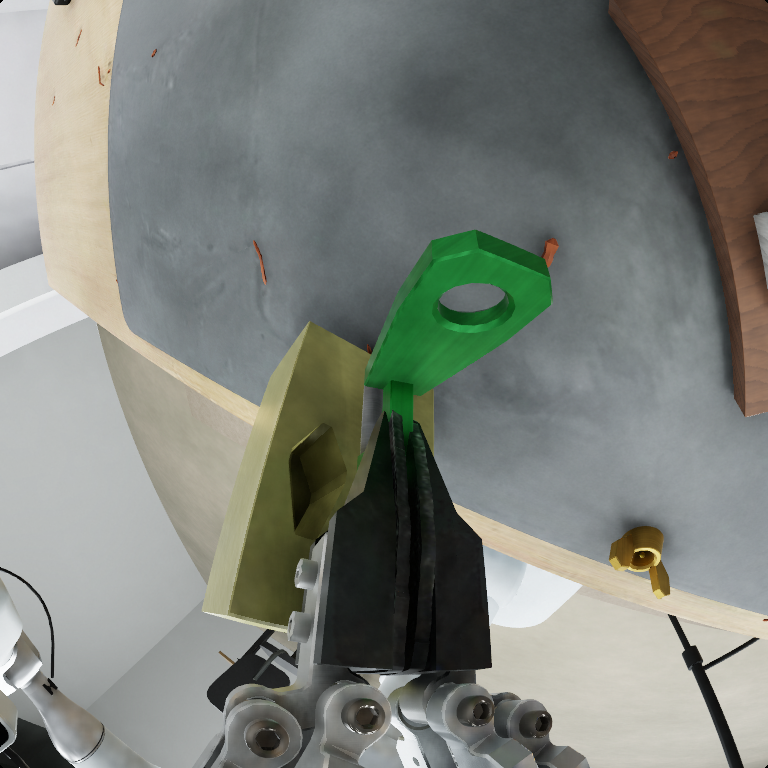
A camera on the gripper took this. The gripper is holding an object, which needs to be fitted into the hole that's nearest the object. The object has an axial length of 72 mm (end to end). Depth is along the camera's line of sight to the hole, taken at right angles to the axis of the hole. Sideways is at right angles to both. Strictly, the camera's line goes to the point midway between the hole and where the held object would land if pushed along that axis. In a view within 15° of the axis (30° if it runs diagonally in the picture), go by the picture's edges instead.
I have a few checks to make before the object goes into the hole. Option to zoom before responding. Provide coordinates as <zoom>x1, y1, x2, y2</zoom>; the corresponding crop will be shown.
<zoom>200, 160, 640, 600</zoom>
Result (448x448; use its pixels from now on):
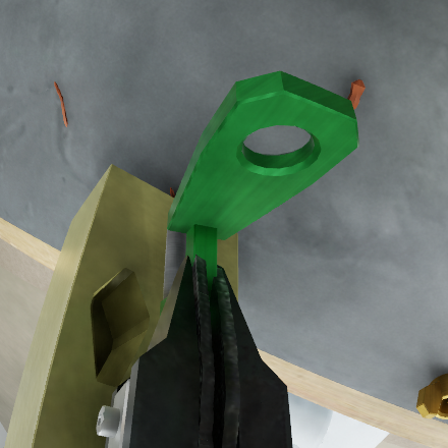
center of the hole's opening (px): (118, 322)
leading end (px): (172, 263)
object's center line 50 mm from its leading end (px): (254, 182)
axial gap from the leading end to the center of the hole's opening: 11 mm
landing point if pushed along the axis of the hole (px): (154, 278)

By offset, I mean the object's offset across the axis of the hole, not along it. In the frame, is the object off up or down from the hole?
up

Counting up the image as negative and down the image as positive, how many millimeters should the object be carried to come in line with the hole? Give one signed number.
+4 mm

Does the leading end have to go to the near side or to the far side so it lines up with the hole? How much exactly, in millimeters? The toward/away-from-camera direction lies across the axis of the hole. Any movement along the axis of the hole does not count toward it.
near side, 21 mm

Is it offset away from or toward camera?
Away

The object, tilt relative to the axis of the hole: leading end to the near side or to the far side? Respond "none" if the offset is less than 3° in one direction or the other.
far side

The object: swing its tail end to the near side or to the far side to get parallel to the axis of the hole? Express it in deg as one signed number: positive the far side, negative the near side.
19
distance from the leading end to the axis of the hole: 21 mm
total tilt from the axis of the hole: 19°
